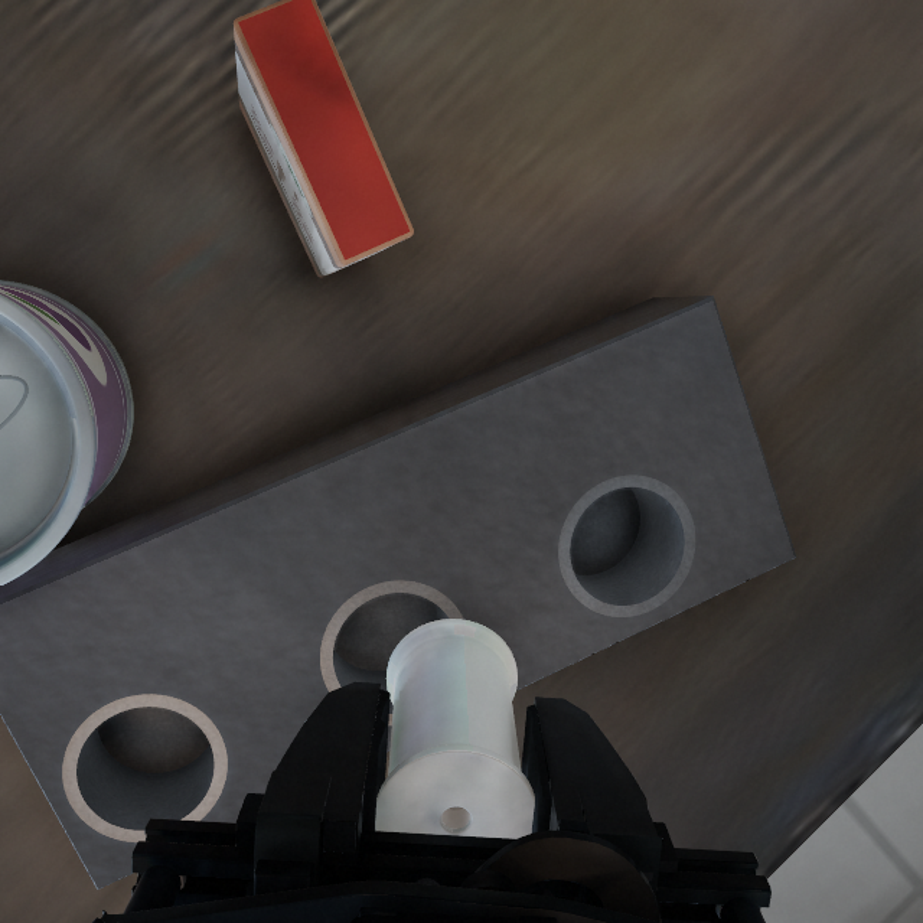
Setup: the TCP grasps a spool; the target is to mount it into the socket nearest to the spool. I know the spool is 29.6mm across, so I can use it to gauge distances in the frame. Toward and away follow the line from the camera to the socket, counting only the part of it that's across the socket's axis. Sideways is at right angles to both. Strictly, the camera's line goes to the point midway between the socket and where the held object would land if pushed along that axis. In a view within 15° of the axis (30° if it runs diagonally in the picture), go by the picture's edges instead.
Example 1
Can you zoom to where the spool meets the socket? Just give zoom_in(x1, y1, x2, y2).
zoom_in(190, 430, 620, 860)
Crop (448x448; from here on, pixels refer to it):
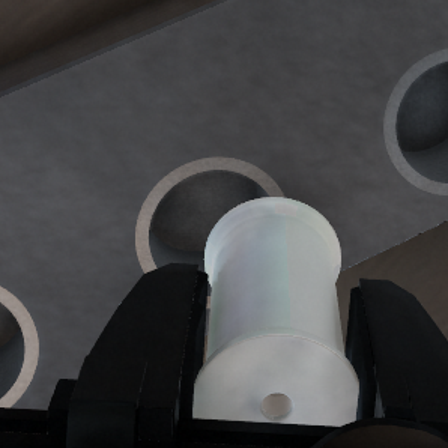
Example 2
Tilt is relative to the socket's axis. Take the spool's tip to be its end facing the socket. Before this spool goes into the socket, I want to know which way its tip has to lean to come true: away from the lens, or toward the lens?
Away from the lens
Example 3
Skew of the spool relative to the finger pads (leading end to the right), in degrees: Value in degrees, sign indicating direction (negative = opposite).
-1
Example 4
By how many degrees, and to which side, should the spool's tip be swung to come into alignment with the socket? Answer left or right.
14 degrees, left
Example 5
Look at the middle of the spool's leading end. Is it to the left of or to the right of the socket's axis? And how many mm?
right, 9.4 mm
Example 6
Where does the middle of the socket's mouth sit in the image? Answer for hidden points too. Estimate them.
(214, 233)
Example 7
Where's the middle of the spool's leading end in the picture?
(272, 257)
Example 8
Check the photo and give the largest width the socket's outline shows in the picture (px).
133 px
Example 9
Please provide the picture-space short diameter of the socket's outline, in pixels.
123 px
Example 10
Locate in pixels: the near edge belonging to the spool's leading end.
(245, 201)
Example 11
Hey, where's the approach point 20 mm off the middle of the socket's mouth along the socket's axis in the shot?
(228, 266)
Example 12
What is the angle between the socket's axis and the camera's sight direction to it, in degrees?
22°
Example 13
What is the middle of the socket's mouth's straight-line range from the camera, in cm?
23.4 cm
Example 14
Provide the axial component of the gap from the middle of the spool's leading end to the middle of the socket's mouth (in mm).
18.7 mm
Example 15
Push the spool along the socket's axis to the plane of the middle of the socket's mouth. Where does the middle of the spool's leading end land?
(256, 227)
